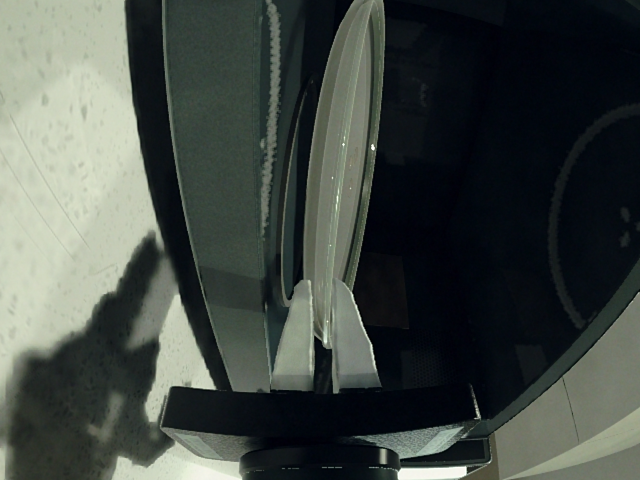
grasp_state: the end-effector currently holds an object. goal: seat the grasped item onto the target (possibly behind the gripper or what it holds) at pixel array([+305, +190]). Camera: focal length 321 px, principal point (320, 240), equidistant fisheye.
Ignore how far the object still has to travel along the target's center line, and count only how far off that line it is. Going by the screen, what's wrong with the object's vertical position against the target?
It's high
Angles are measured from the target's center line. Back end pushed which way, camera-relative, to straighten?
Away from the camera.
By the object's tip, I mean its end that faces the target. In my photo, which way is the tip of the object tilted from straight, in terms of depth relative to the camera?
Away from the camera
